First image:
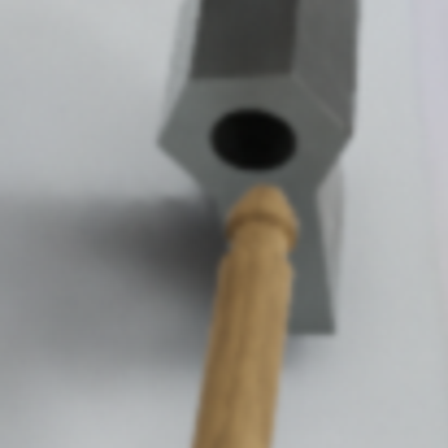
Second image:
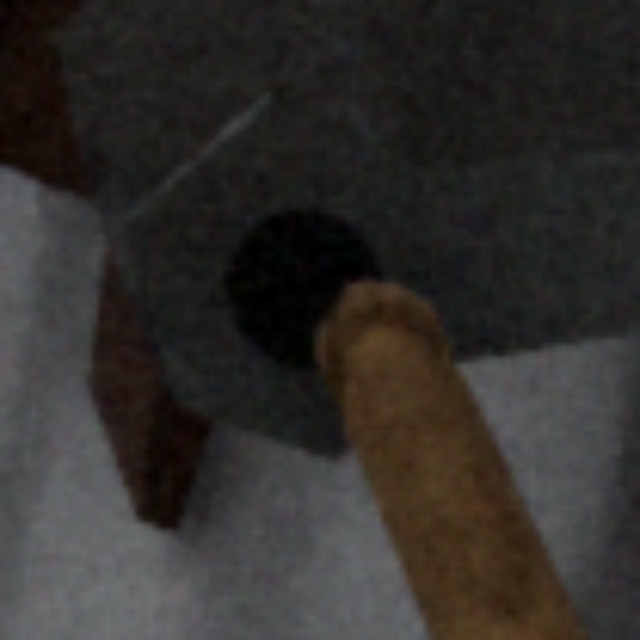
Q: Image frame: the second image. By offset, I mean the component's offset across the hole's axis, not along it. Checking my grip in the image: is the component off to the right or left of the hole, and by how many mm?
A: Right, 3 mm
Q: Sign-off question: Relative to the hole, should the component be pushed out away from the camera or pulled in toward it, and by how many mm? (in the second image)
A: Out away from the camera, 1 mm
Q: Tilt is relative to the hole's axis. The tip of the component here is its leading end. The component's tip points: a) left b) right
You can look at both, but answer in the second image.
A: b
